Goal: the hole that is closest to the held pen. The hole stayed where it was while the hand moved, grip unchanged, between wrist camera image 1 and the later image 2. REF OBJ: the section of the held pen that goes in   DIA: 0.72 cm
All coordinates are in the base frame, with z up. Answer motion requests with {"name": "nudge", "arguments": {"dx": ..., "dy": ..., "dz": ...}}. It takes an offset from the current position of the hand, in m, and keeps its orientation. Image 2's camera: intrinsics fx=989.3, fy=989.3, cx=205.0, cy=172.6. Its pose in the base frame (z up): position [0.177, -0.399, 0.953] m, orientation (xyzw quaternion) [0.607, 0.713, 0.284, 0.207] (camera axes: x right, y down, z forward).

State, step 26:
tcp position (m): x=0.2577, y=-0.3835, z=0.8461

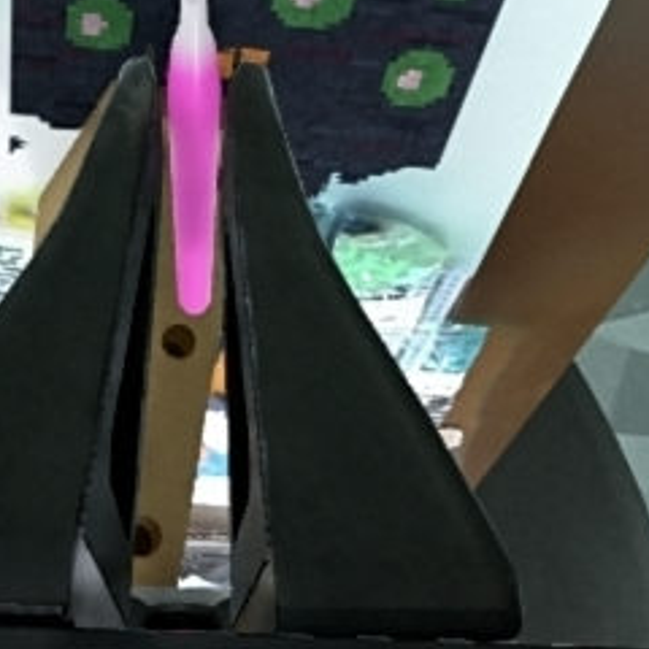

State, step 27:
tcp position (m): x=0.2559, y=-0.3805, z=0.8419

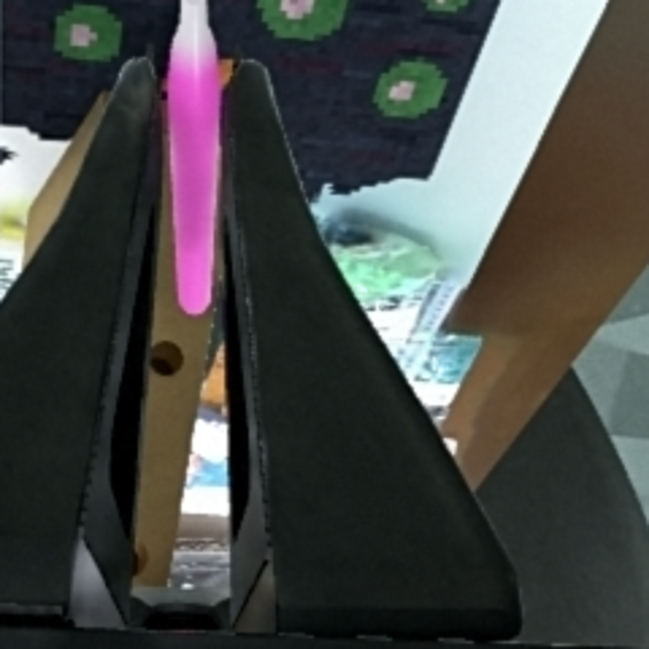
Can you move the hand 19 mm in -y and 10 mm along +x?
{"name": "nudge", "arguments": {"dx": 0.0100, "dy": -0.0190, "dz": 0.0000}}

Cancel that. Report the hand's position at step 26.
x=0.2577, y=-0.3835, z=0.8461

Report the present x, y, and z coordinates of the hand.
x=0.2559, y=-0.3805, z=0.8419
